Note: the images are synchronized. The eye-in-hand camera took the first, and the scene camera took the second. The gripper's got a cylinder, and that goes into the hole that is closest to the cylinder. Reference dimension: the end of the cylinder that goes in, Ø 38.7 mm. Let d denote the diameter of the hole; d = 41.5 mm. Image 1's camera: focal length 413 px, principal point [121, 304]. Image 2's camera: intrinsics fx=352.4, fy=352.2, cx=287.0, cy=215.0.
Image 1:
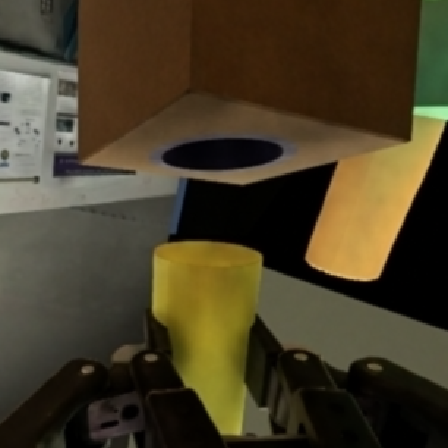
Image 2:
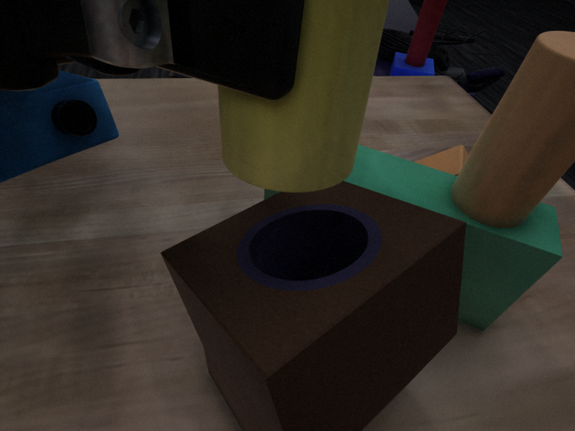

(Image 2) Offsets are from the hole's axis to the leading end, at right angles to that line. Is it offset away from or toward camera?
Toward
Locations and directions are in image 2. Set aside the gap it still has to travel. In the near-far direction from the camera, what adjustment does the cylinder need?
Move it farther from the camera.
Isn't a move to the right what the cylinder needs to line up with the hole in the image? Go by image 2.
Yes
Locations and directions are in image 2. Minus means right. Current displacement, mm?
1.0 mm
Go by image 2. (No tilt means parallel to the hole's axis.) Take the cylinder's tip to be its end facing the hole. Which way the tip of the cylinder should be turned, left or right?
It should be turned to the right.
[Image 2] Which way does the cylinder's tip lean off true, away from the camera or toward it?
Away
